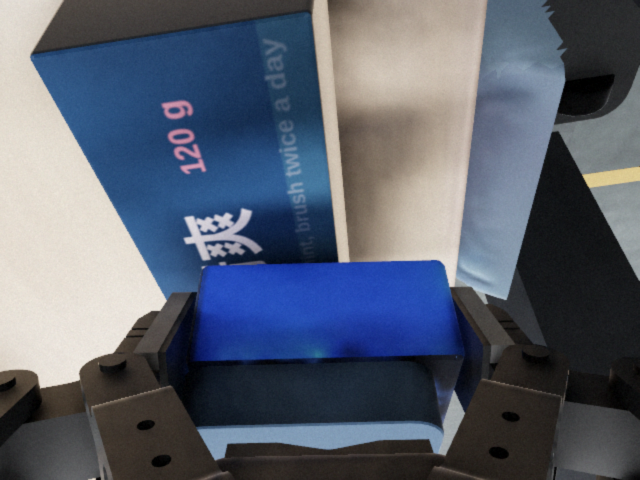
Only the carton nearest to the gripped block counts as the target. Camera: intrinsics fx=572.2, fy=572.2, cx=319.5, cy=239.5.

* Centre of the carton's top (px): (251, 283)
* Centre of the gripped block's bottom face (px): (321, 331)
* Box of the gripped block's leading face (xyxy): [195, 257, 444, 388]
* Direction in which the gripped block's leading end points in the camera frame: [-0.02, -0.71, 0.70]
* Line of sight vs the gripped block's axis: 55°
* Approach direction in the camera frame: [-0.09, -0.77, 0.63]
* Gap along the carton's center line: 10.4 mm
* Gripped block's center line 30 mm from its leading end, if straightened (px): (331, 429)
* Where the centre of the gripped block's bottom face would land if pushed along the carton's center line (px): (318, 302)

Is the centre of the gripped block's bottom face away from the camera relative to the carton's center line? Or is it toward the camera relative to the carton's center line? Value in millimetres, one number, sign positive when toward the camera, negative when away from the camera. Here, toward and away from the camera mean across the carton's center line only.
-12.6

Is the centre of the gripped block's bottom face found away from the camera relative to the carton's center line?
Yes

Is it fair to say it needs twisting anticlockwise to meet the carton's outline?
Yes

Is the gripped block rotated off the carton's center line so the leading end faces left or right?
Right

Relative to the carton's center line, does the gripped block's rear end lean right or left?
Left

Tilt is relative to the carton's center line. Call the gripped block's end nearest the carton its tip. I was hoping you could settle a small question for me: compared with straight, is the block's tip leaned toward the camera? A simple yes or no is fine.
No

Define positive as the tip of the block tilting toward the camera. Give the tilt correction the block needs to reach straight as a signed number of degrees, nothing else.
5
